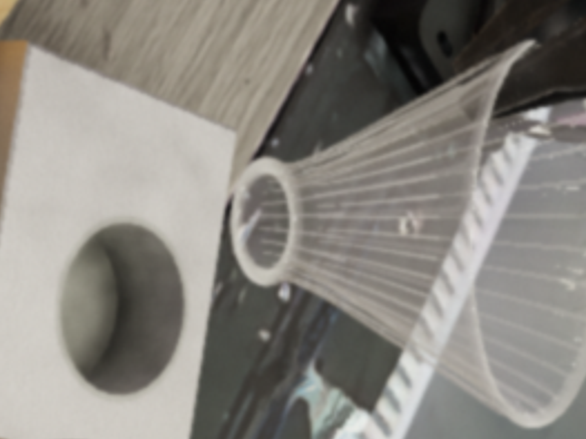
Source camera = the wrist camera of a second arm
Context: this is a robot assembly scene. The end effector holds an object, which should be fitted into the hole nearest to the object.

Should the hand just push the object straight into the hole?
No. Tilt the object's back end 8.2° toward the camera, pivoting on its leading end. Shift the object 25.4 mm down in the image and 17.2 mm toward the camera. Then push it straight in.
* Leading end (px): [263, 221]
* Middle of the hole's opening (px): [125, 309]
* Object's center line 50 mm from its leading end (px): [435, 228]
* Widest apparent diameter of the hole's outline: 172 px
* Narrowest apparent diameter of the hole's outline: 123 px
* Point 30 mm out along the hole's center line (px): [213, 316]
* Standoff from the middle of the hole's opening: 30.5 mm
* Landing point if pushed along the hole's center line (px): [174, 217]
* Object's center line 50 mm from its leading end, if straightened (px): [421, 229]
